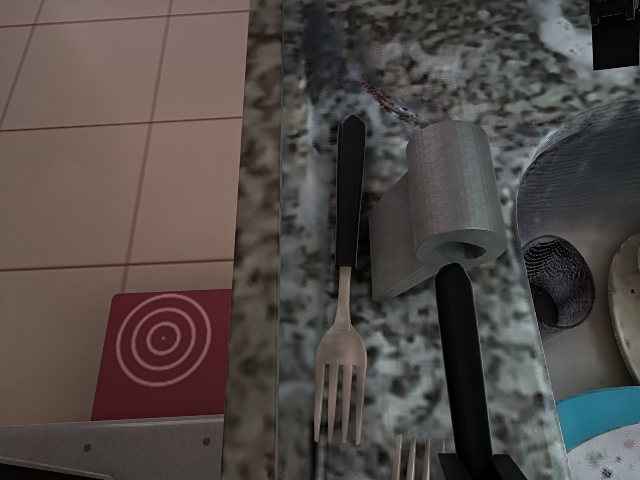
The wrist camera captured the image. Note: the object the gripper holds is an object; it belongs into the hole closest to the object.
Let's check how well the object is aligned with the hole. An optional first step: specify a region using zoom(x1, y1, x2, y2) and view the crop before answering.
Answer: zoom(350, 190, 560, 400)
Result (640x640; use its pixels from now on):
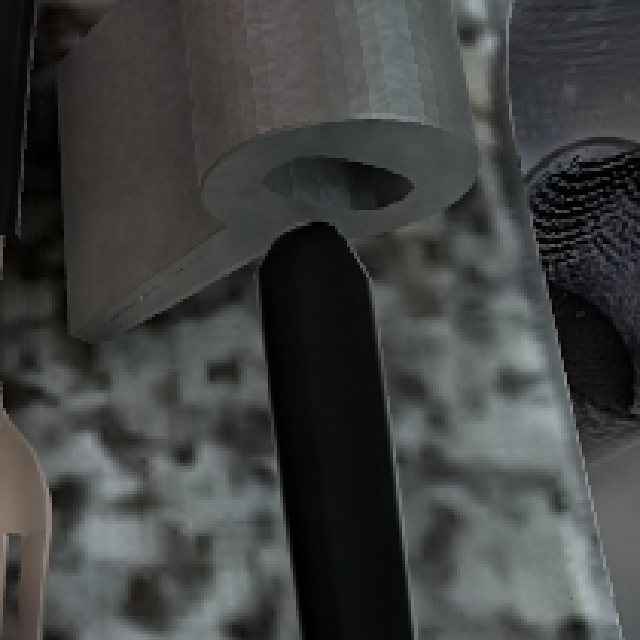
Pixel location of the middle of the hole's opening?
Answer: (338, 184)
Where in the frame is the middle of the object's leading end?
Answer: (308, 234)
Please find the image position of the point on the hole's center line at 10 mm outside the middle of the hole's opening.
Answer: (348, 253)
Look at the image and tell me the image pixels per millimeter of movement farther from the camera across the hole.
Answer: 3.3
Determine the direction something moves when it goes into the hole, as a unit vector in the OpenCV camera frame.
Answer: [0.00, -0.88, 0.47]
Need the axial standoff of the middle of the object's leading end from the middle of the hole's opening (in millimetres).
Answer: 7
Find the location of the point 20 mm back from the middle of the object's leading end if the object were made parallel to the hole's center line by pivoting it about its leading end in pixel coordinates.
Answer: (326, 379)
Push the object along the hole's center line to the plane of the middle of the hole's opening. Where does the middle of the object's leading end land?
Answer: (301, 187)
